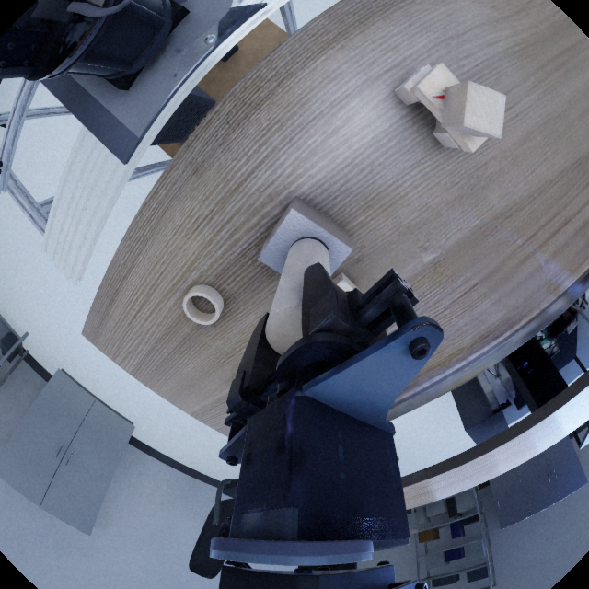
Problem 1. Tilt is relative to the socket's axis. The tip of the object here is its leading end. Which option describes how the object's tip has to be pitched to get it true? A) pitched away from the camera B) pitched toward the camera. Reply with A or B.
B
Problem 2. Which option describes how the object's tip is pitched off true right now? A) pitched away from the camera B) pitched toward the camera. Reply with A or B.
A
